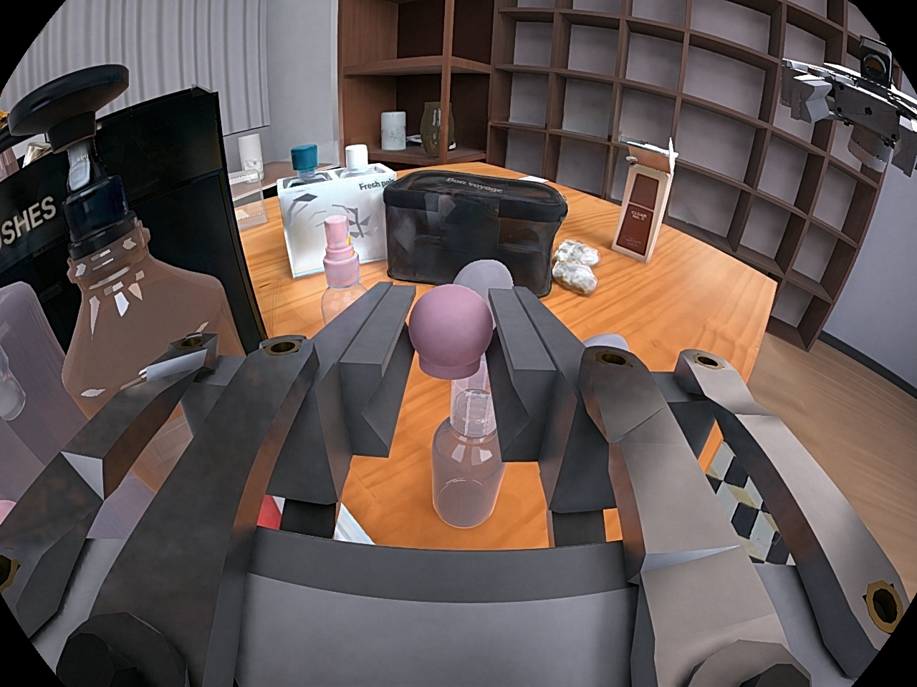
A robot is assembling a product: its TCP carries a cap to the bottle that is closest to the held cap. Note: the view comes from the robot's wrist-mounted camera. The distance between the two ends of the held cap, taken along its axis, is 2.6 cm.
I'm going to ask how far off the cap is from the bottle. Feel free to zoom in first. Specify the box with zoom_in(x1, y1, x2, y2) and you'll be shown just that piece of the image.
zoom_in(350, 250, 520, 420)
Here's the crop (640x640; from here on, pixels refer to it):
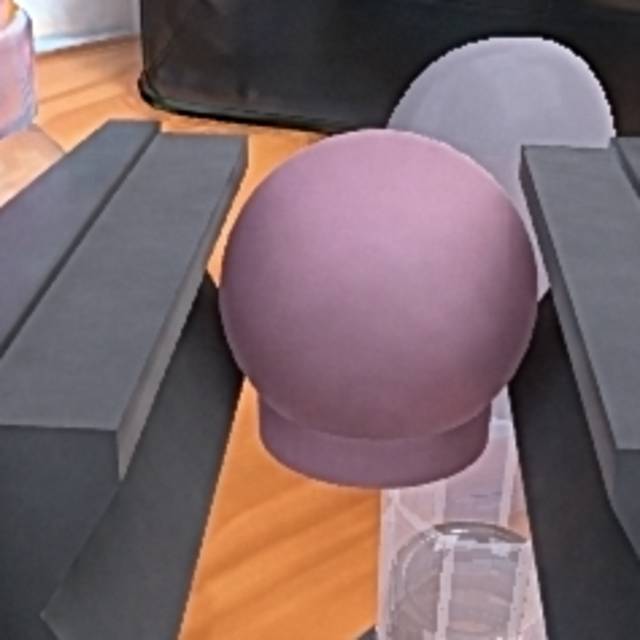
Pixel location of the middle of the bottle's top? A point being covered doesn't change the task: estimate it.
(484, 479)
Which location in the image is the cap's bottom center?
(373, 431)
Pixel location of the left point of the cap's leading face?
(259, 424)
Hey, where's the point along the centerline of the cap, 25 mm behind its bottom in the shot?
(384, 144)
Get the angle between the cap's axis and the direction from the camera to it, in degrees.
61 degrees
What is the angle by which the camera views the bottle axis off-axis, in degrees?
46 degrees
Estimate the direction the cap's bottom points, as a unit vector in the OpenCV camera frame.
[-0.04, 0.90, 0.43]
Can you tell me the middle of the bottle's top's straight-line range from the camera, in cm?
11.8 cm
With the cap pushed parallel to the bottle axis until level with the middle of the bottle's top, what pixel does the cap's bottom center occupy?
(371, 477)
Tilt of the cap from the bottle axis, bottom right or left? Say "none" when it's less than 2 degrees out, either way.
none
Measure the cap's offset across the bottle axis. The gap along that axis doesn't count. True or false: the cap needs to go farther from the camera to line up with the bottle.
True
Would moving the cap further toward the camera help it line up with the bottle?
No
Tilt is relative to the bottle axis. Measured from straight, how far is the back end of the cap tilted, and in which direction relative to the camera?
13°, away from the camera
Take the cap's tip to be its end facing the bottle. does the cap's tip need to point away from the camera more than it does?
yes
